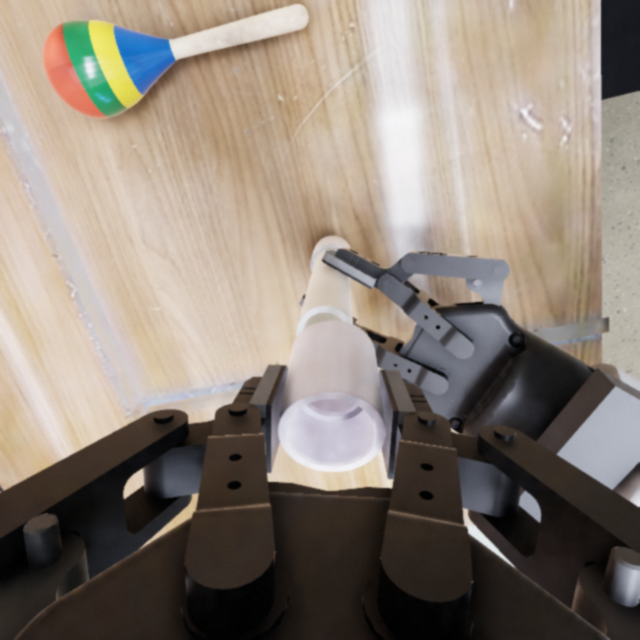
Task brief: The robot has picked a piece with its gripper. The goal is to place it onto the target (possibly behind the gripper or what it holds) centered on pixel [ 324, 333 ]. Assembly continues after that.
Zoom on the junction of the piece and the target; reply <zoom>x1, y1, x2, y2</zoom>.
<zoom>200, 230, 450, 480</zoom>
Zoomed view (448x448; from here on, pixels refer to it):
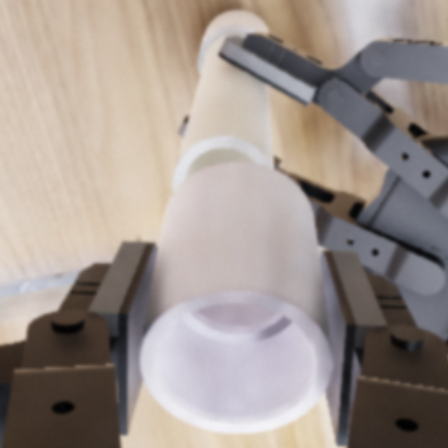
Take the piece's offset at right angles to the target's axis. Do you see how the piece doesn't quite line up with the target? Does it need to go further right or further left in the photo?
It needs to go further left.
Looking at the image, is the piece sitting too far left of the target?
No
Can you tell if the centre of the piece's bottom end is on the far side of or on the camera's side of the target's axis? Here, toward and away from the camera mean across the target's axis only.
camera's side
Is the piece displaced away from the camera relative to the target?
No
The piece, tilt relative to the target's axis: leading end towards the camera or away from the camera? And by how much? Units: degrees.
9° towards
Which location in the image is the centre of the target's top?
(223, 185)
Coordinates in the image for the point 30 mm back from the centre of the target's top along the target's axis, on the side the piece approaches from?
(218, 236)
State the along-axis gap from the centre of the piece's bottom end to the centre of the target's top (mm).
28.0
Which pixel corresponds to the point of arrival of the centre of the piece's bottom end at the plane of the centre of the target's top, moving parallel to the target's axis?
(240, 180)
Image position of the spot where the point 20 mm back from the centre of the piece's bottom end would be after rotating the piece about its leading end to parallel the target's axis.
(236, 268)
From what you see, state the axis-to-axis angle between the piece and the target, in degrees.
9
